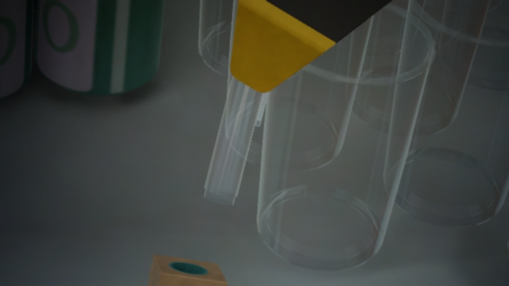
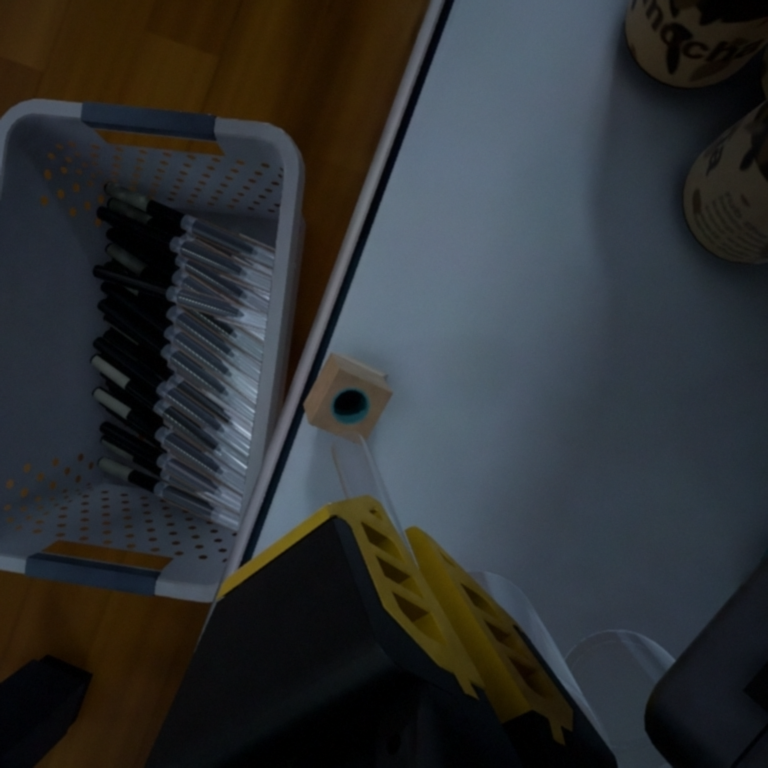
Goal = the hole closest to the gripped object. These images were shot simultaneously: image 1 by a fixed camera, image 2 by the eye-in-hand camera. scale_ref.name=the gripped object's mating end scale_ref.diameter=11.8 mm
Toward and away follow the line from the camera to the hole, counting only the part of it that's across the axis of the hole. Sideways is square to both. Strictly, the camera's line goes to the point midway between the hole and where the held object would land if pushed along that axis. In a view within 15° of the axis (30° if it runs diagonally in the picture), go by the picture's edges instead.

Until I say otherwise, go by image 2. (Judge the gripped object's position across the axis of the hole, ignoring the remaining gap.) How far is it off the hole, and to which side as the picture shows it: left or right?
6.1 mm to the left
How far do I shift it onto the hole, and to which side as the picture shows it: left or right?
6.1 mm to the right
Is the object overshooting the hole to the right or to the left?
left
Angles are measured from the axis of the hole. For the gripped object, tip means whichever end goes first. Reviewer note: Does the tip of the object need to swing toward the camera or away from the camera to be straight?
The tip needs to swing 4.2° away from the camera.
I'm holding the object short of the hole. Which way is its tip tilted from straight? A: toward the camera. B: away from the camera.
A
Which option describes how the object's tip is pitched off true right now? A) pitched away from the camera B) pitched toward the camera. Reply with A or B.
B
